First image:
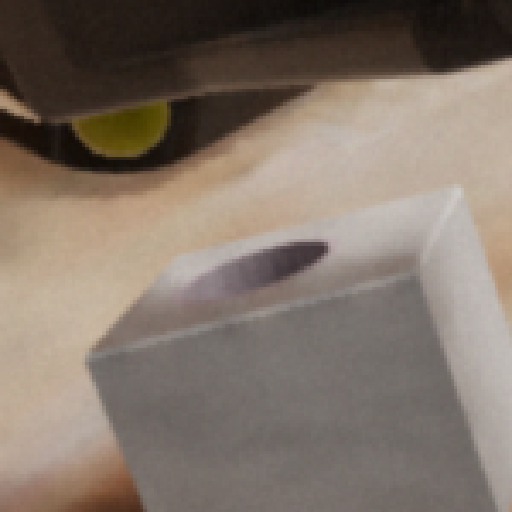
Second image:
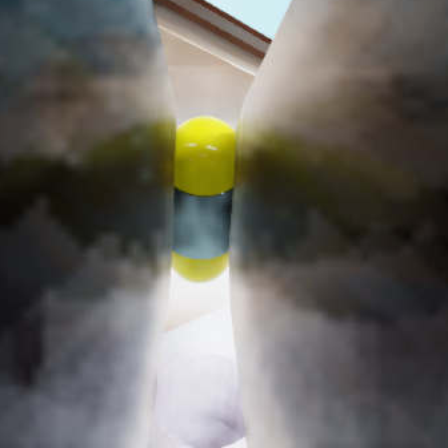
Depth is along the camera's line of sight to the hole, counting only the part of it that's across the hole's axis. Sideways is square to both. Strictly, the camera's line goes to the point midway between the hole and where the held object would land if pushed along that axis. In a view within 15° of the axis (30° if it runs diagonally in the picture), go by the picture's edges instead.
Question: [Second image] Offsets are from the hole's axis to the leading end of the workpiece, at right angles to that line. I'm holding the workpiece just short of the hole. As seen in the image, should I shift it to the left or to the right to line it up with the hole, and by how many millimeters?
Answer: To the right, 2.3 mm

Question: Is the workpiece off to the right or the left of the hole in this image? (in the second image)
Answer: The left

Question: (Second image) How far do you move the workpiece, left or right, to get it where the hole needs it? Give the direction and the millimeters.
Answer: 2.3 mm right

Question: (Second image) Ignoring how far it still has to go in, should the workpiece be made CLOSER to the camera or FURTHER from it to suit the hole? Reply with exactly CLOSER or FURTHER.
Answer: CLOSER
